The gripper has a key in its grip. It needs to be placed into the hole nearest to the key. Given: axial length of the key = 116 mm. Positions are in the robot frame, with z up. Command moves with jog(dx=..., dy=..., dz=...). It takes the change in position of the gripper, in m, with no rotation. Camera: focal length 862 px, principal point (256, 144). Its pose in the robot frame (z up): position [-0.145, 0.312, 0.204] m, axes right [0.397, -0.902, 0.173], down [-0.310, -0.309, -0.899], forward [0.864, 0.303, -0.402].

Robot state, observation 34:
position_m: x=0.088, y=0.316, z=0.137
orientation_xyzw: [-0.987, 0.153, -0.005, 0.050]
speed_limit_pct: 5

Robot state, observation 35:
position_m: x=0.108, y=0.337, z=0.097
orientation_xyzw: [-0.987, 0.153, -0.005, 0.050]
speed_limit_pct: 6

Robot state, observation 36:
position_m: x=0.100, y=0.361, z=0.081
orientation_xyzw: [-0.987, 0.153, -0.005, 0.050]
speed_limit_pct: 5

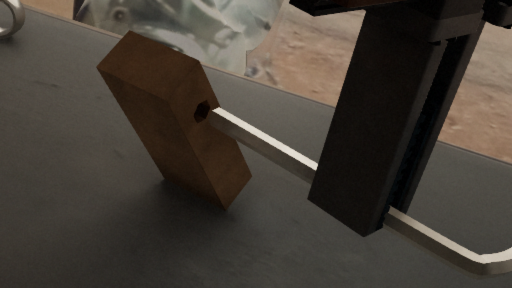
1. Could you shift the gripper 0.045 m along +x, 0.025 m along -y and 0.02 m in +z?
jog(dx=0.045, dy=-0.025, dz=0.020)
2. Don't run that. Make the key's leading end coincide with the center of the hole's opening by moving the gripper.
jog(dx=0.001, dy=0.006, dz=0.000)
